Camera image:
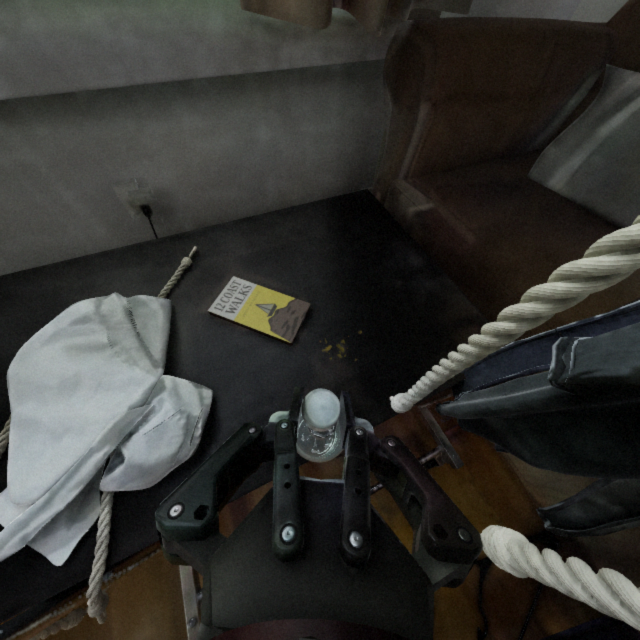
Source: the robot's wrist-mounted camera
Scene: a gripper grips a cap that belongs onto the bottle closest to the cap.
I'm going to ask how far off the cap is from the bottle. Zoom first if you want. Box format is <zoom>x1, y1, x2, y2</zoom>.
<zoom>260, 360, 360, 460</zoom>
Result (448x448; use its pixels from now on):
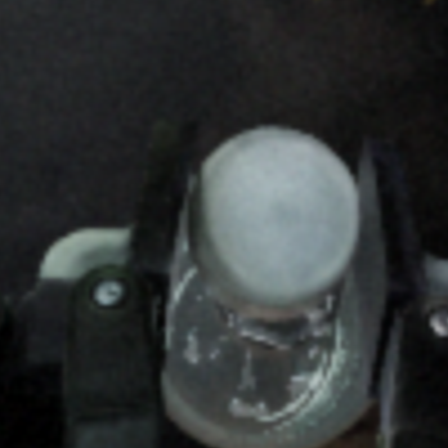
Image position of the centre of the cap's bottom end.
(271, 229)
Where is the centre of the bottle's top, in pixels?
(281, 269)
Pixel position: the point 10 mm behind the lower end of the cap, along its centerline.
(274, 214)
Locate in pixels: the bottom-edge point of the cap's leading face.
(272, 321)
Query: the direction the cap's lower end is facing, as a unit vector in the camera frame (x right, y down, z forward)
[-0.06, 0.58, 0.81]
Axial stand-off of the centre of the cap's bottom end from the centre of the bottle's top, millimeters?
Can't tell exactly when looking along the axis: probably 0 to 10 mm. A look from the side would settle it.
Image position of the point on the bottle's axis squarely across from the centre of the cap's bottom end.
(282, 267)
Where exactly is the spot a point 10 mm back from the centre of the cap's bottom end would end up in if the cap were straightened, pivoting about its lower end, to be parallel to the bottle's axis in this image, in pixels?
(274, 221)
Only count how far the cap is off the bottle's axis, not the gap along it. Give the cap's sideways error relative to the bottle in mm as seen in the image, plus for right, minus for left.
-1.9 mm
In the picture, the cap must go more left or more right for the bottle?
More right
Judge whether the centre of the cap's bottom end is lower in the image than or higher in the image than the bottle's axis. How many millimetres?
6.1 mm higher
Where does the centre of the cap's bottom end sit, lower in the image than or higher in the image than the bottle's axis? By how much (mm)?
6.1 mm higher
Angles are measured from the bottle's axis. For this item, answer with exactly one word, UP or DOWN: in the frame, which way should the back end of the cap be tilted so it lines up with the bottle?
DOWN
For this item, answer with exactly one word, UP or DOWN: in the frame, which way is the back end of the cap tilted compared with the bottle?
UP
